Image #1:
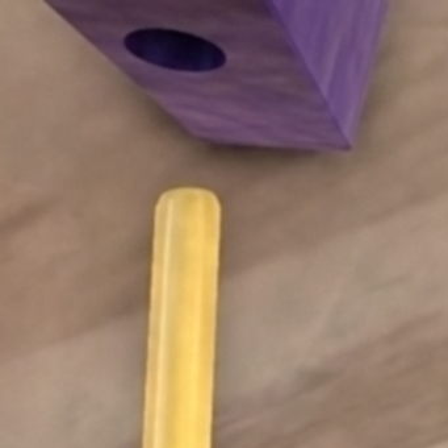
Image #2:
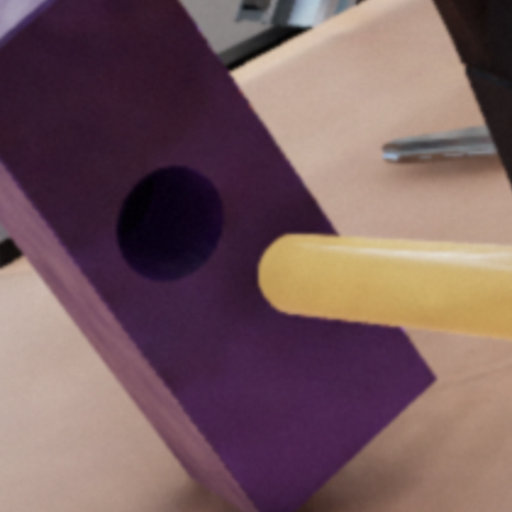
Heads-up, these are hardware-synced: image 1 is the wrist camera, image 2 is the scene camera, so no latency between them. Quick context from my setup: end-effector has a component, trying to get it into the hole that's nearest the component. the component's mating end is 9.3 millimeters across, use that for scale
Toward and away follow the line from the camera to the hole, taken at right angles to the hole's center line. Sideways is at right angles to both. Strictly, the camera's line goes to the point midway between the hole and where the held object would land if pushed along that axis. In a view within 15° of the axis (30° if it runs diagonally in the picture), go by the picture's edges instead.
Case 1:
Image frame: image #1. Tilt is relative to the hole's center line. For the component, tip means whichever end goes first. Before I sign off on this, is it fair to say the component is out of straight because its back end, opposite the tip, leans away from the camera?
No

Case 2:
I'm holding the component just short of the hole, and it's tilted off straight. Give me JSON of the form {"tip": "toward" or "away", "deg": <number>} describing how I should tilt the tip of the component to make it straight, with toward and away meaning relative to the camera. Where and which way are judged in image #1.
{"tip": "toward", "deg": 9}

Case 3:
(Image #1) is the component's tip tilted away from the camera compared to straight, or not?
yes

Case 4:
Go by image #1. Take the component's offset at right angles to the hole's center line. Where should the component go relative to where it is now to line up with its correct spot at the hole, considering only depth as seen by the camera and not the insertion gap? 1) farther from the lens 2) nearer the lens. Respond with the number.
2

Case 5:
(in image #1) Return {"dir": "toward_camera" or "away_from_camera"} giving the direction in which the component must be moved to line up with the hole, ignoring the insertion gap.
{"dir": "toward_camera"}

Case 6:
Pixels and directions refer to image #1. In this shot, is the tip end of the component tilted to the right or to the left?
It's tilted to the left.

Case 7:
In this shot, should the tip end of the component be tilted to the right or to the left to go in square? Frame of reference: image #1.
It should be tilted to the right.

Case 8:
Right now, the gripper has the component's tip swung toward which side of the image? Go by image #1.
Left

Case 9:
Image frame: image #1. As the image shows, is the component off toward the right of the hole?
Yes

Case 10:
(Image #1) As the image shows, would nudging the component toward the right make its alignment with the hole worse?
Yes
